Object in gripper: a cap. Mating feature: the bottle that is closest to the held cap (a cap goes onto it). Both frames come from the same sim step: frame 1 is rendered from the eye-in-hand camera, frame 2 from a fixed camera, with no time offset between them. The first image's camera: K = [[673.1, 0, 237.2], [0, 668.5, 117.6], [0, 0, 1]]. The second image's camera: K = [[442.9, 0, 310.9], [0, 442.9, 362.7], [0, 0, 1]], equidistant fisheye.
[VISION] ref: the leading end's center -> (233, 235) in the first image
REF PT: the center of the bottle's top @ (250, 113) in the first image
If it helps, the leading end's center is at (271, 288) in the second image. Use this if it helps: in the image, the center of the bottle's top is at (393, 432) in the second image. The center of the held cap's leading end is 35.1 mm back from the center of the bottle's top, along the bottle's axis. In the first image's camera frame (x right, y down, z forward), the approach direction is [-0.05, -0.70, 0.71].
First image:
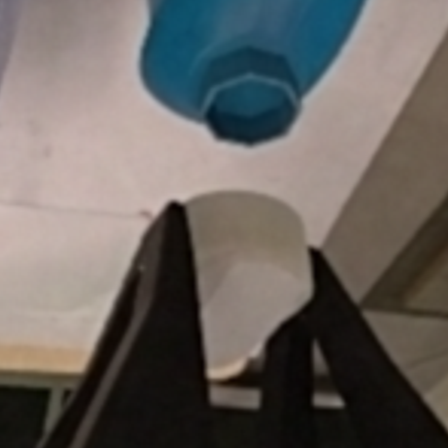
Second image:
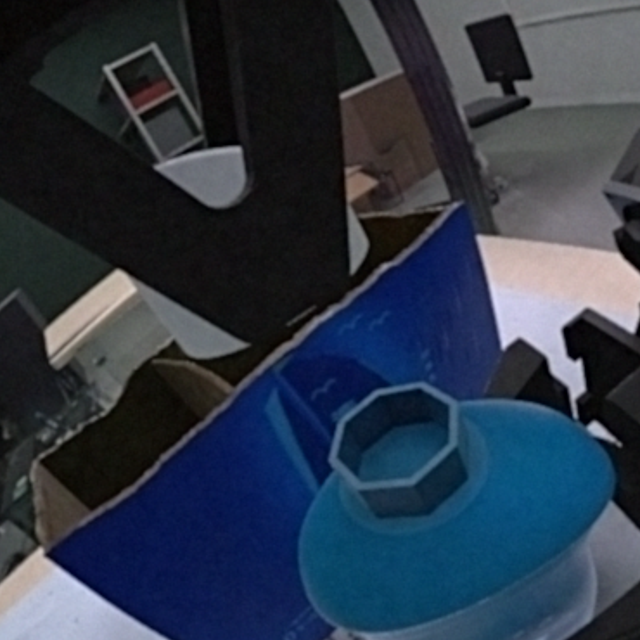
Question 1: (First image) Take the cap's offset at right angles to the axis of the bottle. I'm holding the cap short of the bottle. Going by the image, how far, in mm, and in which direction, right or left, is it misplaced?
6 mm, left
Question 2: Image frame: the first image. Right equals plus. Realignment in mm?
6 mm
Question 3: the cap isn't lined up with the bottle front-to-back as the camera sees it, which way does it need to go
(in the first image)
forward, toward the camera
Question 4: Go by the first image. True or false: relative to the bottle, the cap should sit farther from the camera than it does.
False
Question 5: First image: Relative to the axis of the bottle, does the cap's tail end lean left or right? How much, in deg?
3° left
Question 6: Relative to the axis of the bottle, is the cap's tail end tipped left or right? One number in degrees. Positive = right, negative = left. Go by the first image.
-3
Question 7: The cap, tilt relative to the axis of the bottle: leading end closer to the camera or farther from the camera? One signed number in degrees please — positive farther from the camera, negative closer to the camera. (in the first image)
+1
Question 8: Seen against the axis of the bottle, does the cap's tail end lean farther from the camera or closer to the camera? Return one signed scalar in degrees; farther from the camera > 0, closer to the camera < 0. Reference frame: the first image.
-1
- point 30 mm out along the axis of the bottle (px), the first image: (260, 207)
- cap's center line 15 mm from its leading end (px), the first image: (233, 295)
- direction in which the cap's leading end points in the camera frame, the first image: [0.00, -0.69, 0.72]
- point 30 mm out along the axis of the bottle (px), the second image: (326, 302)
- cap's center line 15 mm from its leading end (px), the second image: (218, 202)
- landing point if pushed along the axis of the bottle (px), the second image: (359, 437)
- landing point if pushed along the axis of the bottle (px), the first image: (226, 122)
